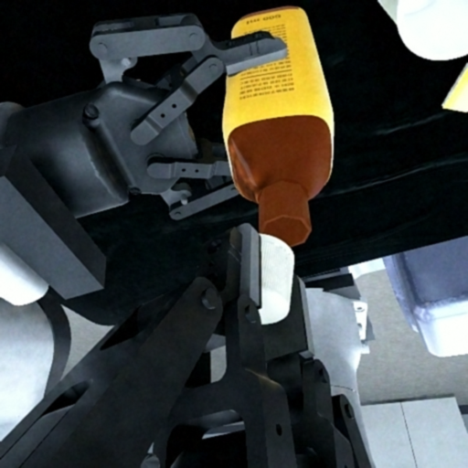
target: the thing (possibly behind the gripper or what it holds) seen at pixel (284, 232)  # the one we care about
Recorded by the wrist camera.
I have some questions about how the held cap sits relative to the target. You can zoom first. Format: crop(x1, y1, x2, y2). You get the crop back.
crop(210, 160, 360, 310)
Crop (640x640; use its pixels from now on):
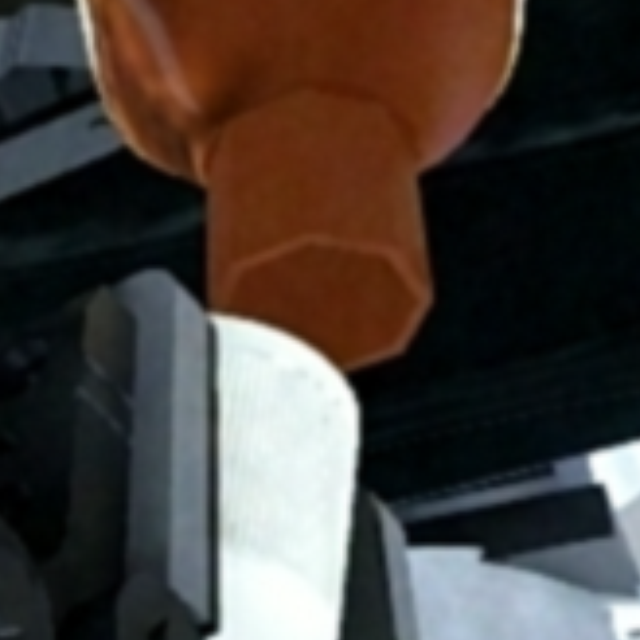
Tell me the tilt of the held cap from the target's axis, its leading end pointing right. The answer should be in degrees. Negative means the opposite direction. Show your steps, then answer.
Leading end at (213, 408)
10 mm back along its center line: (199, 489)
If it were straight, that would be at (214, 491)
The difference has a component of 14.8 px left
At about 10.37 px/mm, that's 14.8 / 10.37 = 1.4 mm
Its back end leans asin(1.4 / 10) = 8° that way, so its leading end points right
=> +8
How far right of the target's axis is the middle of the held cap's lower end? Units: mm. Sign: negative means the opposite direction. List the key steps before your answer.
Leading end at (213, 408), target at (318, 309)
Gap along the axis ≈ 11.9 mm
Pushed straight on, it lands at (213, 319)
Its miss has a component of 105.8 px left
Scale that way ≈ 9.54 px/mm
Offset = 105.8 / 9.54 = 11.1 mm
=> -11.1
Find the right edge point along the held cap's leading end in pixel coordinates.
(359, 420)
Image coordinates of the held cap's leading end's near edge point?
(206, 312)
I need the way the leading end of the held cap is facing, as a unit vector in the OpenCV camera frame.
[0.19, -0.74, 0.64]
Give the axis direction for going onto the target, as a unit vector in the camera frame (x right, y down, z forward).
[0.05, -0.76, 0.65]
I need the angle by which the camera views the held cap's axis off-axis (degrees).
53
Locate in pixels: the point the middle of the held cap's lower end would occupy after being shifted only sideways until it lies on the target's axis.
(324, 399)
